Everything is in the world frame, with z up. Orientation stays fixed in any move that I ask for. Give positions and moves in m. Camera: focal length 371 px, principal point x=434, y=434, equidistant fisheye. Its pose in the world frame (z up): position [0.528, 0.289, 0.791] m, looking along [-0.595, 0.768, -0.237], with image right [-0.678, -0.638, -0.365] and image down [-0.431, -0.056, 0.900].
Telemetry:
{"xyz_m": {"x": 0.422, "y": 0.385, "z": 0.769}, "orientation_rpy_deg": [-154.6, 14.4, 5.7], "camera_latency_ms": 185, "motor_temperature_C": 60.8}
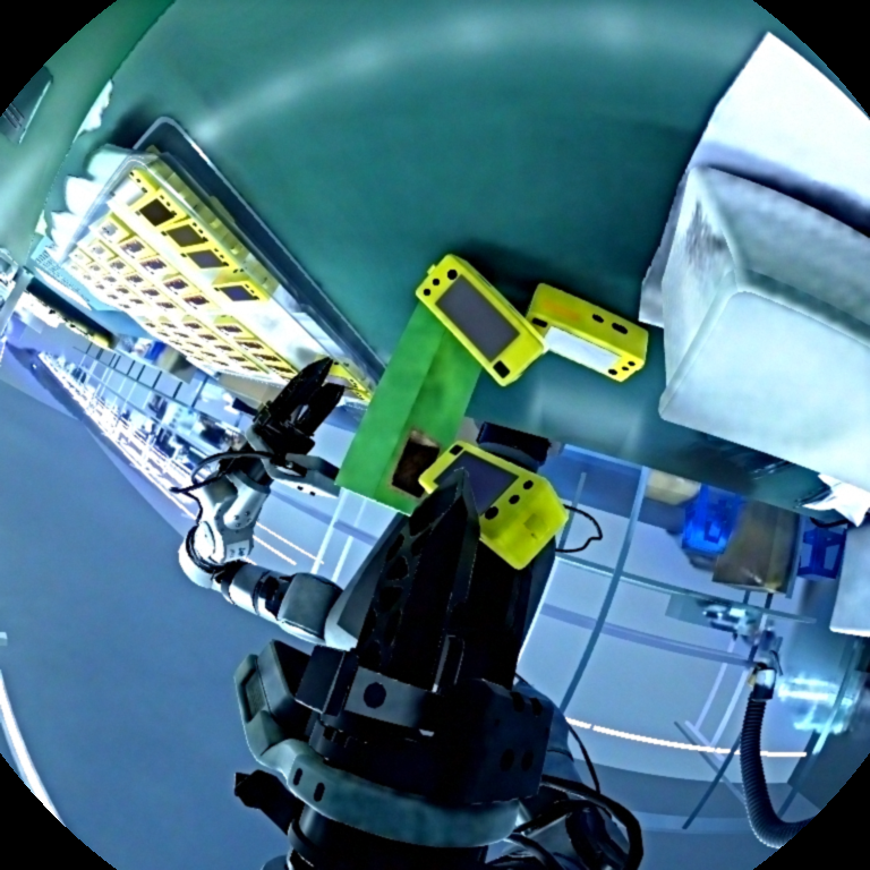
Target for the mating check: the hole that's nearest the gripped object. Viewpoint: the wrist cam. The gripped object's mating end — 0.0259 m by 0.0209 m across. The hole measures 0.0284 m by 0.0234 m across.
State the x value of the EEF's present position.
0.422
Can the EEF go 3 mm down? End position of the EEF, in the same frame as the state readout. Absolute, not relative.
{"x": 0.422, "y": 0.385, "z": 0.766}
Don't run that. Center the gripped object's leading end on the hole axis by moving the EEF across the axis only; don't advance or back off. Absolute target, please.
{"x": 0.420, "y": 0.385, "z": 0.768}
